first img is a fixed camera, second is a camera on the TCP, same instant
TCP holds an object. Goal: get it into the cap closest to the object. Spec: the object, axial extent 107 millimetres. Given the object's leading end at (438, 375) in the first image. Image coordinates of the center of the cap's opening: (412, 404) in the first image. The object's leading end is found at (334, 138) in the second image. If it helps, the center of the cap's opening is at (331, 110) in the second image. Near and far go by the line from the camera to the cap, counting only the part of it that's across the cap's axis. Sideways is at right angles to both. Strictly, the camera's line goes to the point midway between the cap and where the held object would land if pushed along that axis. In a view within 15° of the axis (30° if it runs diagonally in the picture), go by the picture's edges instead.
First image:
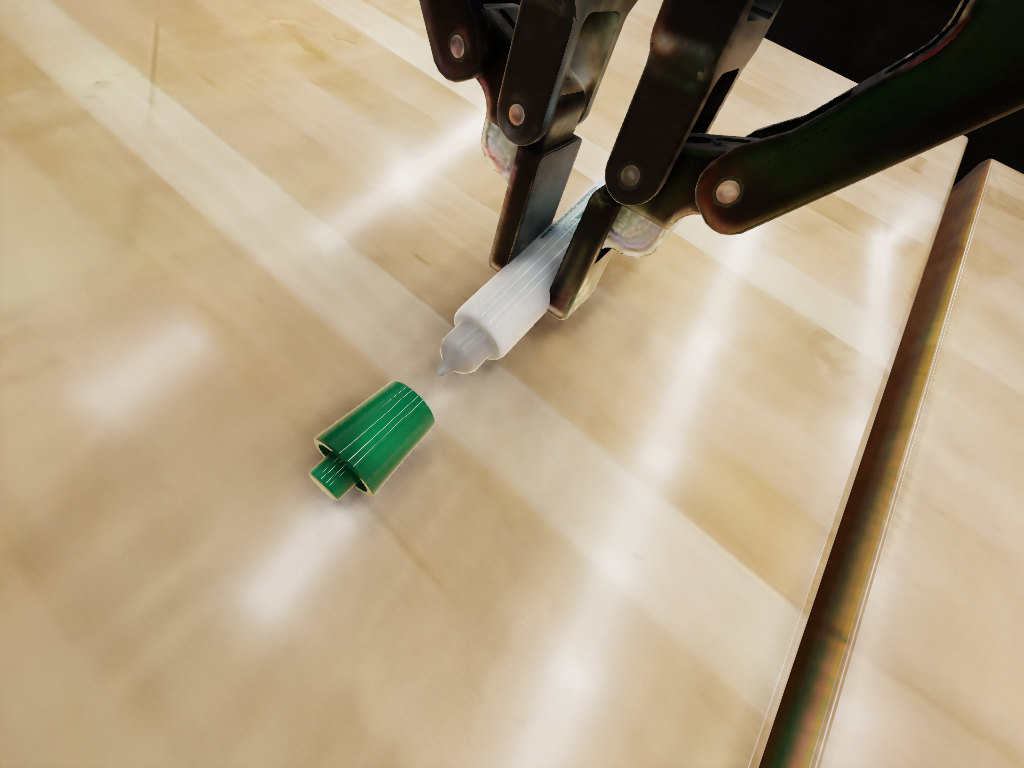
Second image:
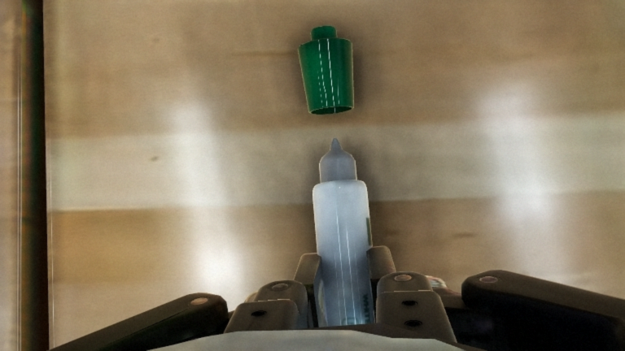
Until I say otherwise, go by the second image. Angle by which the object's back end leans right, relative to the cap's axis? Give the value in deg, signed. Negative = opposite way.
-0.8
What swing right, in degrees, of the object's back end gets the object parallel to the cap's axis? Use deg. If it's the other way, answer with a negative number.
0.8
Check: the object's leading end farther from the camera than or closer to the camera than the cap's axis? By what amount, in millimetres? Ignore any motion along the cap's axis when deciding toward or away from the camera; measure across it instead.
closer, 1.7 mm
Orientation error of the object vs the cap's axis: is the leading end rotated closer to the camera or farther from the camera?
farther
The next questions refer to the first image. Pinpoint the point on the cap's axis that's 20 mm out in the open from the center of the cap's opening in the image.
(464, 355)
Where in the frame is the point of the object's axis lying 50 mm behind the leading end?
(550, 264)
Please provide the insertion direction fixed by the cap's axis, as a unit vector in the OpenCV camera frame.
[-0.59, 0.63, -0.51]
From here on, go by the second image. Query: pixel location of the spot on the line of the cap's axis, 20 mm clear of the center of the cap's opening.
(337, 170)
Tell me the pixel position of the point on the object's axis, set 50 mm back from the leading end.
(348, 293)
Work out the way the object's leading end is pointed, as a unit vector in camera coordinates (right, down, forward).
[-0.08, -0.98, 0.16]
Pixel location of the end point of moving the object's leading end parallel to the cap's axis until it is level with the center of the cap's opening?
(332, 109)
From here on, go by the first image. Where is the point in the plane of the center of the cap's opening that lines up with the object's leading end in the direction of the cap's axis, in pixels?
(411, 400)
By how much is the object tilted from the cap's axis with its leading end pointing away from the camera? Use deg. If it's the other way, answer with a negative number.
6.4
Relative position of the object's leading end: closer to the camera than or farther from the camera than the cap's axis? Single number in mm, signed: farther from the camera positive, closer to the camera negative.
-1.5
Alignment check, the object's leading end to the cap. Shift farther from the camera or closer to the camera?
farther
